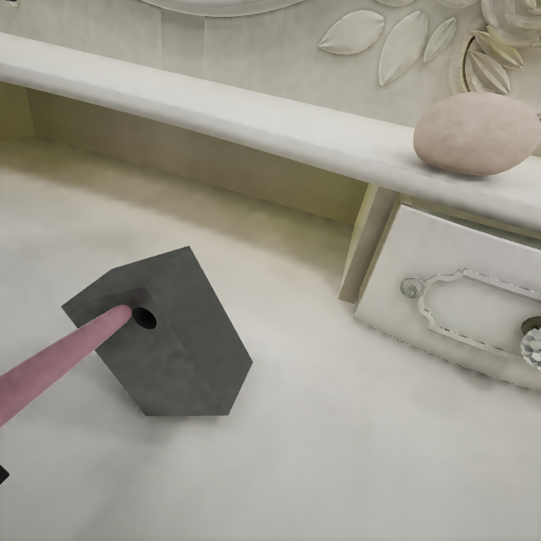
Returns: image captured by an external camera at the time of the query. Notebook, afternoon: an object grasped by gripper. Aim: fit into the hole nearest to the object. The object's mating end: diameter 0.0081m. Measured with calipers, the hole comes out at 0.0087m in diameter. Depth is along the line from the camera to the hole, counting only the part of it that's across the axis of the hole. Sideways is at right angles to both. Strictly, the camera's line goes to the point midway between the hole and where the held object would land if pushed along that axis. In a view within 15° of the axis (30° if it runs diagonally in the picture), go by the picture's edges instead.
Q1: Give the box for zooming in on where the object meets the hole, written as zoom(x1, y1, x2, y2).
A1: zoom(10, 220, 190, 400)
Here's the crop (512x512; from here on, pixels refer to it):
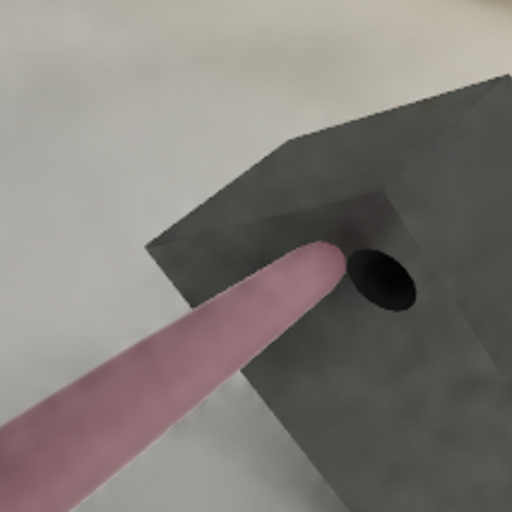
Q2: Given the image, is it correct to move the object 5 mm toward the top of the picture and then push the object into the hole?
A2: Not yet. That move goes the wrong way. Tilt the object's tail end 7° toward the bottom of the picture and 8° nearer to the camera, pivoting on its leading end. Shift the object 5 mm toward the bottom of the picture. Then slide it straight in.
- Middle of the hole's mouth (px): [381, 280]
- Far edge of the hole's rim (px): [364, 297]
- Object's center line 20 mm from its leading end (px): [170, 372]
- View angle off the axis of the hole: 54°
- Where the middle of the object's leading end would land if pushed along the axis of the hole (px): [343, 247]
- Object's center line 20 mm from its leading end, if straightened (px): [198, 383]
